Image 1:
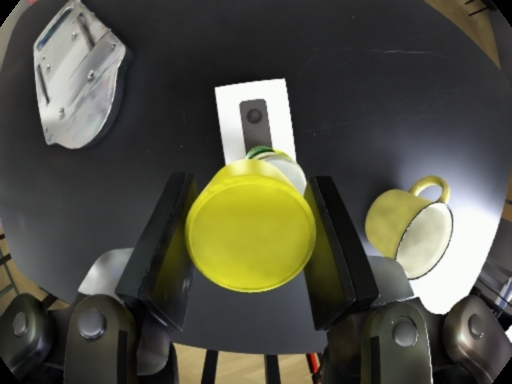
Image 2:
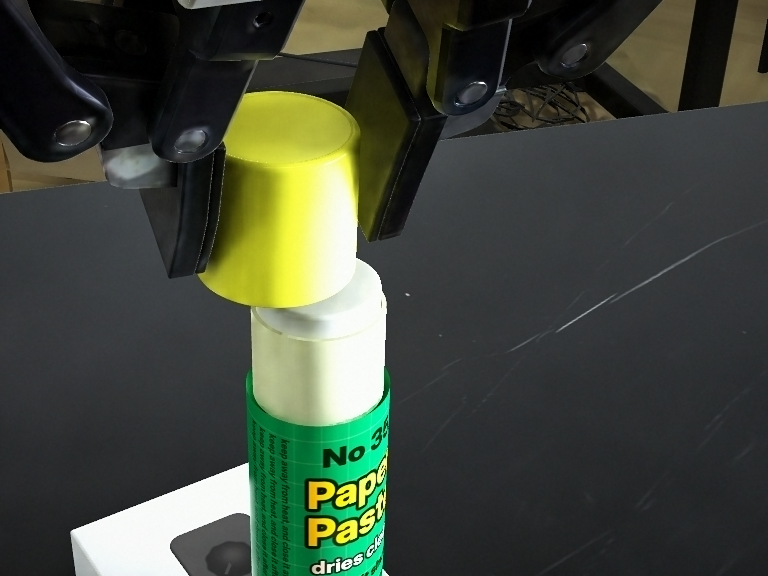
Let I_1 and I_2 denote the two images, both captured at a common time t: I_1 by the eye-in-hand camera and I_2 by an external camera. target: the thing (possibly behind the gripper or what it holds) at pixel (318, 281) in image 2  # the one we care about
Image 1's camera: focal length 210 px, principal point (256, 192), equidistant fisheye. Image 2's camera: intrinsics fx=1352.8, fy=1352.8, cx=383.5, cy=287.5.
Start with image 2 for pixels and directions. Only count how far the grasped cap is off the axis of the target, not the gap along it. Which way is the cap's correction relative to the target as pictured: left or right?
Right
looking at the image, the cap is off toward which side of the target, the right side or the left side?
the left side
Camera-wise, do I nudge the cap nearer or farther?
farther
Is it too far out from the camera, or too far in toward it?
Too far in toward the camera, 6.0 mm.
